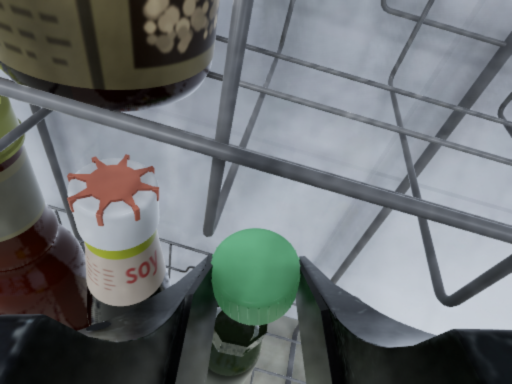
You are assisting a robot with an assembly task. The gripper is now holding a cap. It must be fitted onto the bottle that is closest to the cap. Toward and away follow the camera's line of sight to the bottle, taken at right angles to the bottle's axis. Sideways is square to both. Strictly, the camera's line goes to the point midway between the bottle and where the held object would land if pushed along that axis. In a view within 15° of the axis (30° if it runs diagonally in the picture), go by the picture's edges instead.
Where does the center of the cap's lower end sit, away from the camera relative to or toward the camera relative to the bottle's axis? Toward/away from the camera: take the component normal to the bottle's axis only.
Away
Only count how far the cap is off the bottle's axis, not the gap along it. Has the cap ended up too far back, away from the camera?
Yes
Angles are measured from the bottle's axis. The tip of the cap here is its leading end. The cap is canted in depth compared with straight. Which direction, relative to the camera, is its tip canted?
Away from the camera
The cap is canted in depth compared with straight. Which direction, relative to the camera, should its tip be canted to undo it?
Toward the camera
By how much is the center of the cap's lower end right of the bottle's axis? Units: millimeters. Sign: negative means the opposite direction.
1
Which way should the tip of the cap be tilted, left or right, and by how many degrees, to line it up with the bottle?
Left, 11 degrees
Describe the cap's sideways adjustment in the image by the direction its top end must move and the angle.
Right, 11°
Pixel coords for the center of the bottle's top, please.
(240, 314)
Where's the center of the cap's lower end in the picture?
(255, 283)
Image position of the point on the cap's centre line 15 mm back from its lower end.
(255, 265)
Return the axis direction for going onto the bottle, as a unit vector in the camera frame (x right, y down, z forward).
[-0.20, 0.69, 0.70]
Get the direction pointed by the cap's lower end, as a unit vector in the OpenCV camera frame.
[-0.01, 0.70, 0.72]
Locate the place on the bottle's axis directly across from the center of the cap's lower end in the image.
(251, 287)
